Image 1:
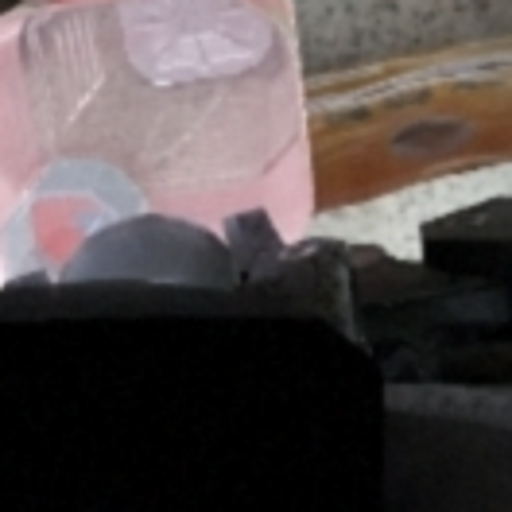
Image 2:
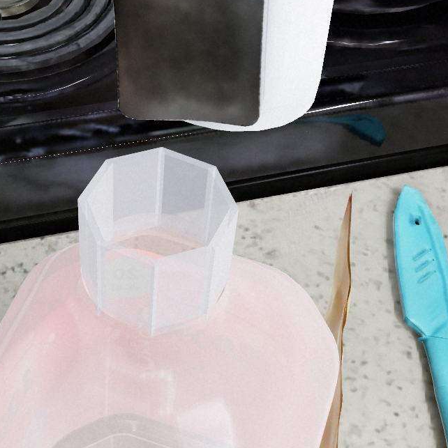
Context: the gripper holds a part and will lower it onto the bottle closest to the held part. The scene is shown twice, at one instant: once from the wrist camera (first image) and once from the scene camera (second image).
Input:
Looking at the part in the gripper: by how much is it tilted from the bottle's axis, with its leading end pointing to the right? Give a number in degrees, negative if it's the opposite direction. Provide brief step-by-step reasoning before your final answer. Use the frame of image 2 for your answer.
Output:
Leading end at (221, 74)
10 mm back along its center line: (230, 22)
If it were straight, that would be at (226, 26)
The difference has a component of 4.3 px to the right
At about 6.21 px/mm, that's 4.3 / 6.21 = 0.7 mm
Its tail end leans asin(0.7 / 10) = 4° that way, so its leading end points to the left
Final answer: -4

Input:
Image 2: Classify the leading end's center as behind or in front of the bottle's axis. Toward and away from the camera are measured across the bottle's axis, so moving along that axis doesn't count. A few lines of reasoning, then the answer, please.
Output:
Image 2: leading end at (221, 74), bottle at (158, 204)
Image 1: leading end at (151, 304), bottle at (67, 255)
Let g be the gap along the axis, d the offset away from image 2's camera, and s the offset to the right in image 2
s ≈ 8.7 mm
In image 2 it looks 22.4 mm out along the axis: 0.67 g + 0.74 d - 0.03 s = 22.4
In image 1 it looks 0.8 mm out along the axis: 0.41 g - 0.72 d + 0.56 s = 0.8
Solving: g = 16.9 mm, d = 15.3 mm
Final answer: Behind

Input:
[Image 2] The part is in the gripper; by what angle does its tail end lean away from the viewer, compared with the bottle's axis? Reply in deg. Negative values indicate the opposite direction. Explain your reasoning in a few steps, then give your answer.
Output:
If it were straight, the part would be seen about 50° from end-on
It's seen about 58° from end-on
Its tail end leans 58 - 50 = 8° away from the viewer, so its leading end points toward the viewer
Final answer: 8

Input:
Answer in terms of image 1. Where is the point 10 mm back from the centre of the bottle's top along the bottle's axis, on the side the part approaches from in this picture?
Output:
(57, 276)

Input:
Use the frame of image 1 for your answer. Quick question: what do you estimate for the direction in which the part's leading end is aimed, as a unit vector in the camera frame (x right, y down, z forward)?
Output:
[0.01, -0.34, 0.94]

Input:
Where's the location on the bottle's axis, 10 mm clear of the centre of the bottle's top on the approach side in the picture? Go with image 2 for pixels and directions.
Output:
(160, 163)

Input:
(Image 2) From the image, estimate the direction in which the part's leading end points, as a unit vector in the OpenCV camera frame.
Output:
[-0.15, 0.73, 0.67]

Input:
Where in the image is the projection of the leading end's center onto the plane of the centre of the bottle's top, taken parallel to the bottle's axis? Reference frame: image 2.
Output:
(213, 146)

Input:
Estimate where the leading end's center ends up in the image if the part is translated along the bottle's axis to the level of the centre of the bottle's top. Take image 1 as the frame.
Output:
(161, 266)
